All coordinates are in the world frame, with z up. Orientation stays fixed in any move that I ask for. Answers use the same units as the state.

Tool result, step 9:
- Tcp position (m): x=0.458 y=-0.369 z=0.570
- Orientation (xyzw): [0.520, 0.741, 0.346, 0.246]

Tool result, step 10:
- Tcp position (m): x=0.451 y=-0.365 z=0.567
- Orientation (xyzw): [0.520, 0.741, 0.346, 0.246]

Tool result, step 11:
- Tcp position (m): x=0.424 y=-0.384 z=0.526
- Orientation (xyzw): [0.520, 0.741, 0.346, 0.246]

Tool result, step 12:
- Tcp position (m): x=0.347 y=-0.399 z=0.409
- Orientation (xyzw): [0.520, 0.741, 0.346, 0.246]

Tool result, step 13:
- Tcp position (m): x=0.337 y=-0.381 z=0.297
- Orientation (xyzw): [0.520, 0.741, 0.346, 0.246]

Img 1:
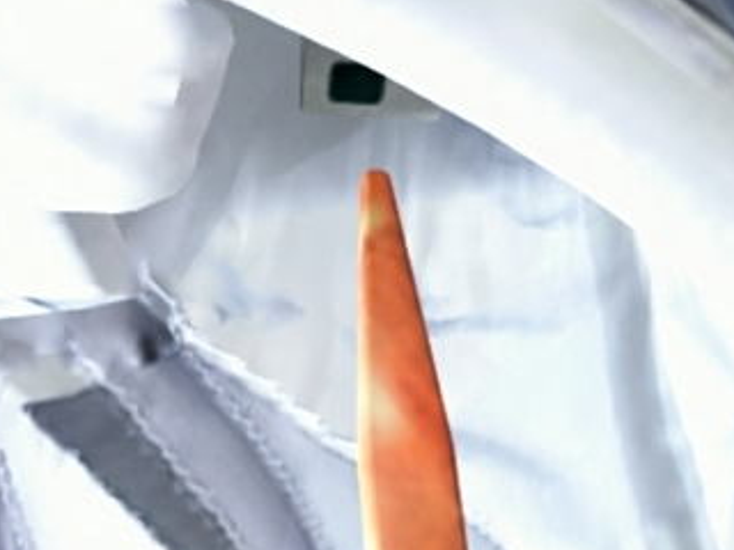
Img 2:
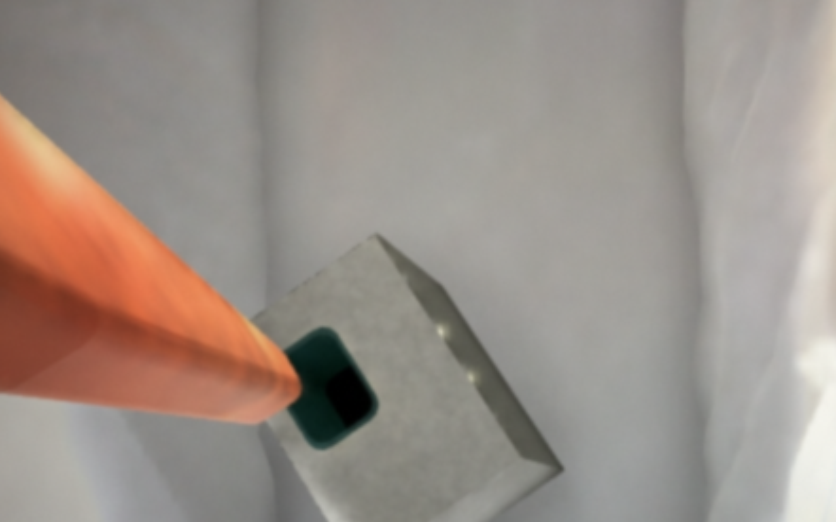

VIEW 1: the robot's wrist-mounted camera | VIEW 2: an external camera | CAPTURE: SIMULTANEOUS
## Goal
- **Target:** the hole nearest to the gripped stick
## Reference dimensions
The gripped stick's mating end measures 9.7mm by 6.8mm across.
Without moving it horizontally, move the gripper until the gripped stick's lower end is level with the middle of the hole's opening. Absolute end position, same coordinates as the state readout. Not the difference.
x=0.337 y=-0.381 z=0.265
